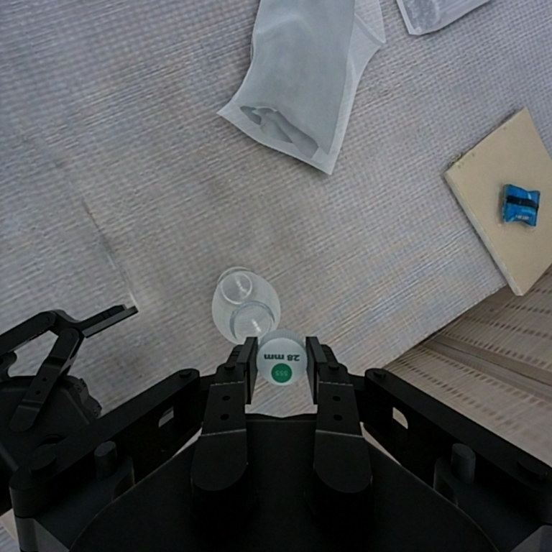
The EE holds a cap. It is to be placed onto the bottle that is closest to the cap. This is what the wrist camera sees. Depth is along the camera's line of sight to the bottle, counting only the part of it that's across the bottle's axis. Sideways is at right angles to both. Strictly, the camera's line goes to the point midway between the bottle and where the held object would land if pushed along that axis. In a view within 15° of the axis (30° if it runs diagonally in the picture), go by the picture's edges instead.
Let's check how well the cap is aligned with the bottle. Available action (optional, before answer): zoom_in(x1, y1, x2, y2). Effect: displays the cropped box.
zoom_in(200, 280, 340, 420)
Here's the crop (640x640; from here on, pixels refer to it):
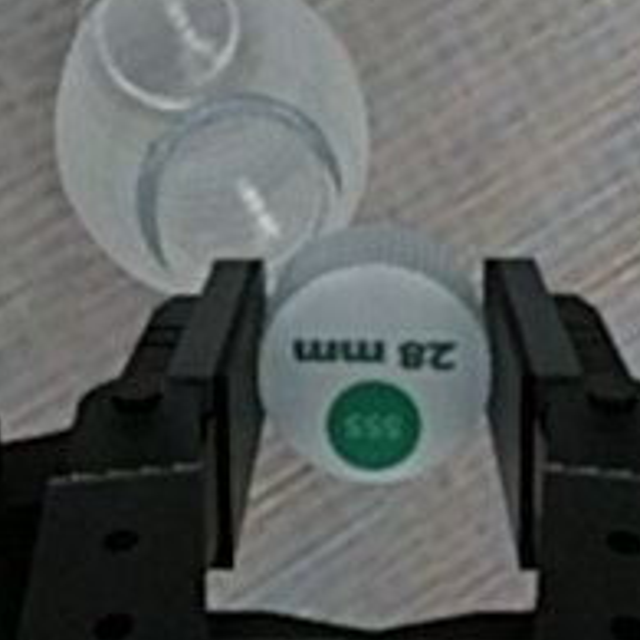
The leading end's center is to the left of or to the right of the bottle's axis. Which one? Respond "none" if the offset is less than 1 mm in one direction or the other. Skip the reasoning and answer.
Right
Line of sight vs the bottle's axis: 17°
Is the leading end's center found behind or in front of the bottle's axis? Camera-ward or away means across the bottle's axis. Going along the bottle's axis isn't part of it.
Behind
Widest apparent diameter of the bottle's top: 189 px
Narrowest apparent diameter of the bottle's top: 178 px
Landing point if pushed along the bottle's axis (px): [365, 315]
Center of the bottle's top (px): [252, 225]
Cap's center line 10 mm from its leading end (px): [374, 362]
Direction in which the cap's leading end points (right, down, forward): [0.02, -0.11, 0.99]
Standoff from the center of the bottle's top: 6 mm
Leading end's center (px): [374, 330]
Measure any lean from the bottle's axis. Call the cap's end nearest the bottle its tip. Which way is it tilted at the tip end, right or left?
right
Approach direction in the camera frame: [-0.21, -0.05, 0.98]
